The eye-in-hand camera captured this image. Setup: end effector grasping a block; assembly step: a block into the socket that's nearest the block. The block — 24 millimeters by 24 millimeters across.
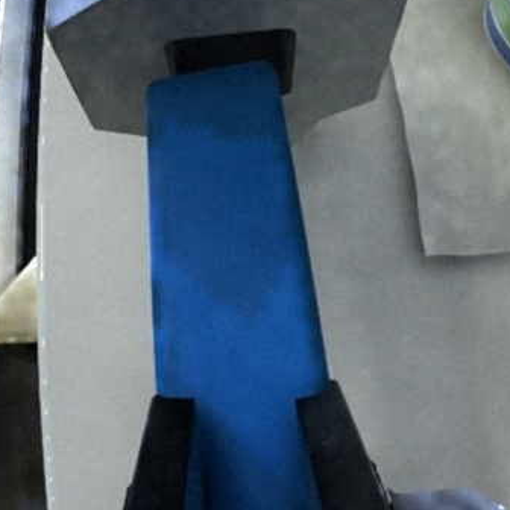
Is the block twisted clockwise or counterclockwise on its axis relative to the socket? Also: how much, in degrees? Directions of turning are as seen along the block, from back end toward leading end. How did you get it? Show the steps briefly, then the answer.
Across its leading end, its midline runs from [159, 115] to [278, 95]
Matched to the socket, that would run from [158, 112] to [278, 98]
So it's rolled about 5° counterclockwise
=> counterclockwise, 5°

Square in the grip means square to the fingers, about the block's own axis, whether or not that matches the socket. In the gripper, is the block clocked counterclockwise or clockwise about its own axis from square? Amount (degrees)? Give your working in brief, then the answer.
Across its leading end, its midline runs from [159, 115] to [278, 95]
Square in the fingers, that would run from [158, 112] to [278, 99]
So it's rolled about 5° counterclockwise
=> counterclockwise, 5°

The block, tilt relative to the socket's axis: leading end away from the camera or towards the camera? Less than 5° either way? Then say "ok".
away

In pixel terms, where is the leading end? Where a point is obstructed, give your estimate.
[218, 105]

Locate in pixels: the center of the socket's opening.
[232, 70]

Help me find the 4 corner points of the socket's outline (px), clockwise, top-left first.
[161, 40], [297, 26], [291, 95], [177, 107]

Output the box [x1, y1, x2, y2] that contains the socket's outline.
[161, 26, 297, 107]

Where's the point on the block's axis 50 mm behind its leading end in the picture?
[245, 357]

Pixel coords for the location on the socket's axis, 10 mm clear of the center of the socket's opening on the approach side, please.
[237, 113]

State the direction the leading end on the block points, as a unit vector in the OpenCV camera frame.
[-0.09, -0.82, 0.56]

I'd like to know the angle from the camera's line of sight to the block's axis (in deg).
51°

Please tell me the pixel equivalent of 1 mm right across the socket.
5.0

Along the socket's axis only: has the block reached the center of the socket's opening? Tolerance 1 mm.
no

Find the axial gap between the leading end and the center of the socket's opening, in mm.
8.1 mm

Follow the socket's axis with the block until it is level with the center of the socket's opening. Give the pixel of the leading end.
[214, 70]
